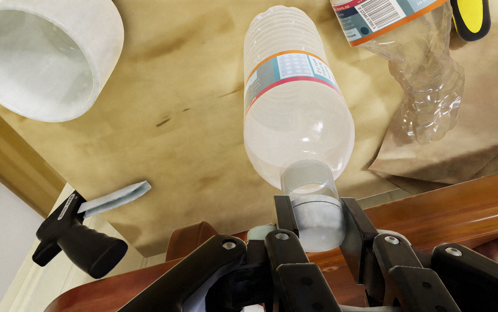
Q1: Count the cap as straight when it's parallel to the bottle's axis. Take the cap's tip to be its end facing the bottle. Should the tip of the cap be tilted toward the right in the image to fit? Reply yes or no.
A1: no
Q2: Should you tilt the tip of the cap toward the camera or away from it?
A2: away
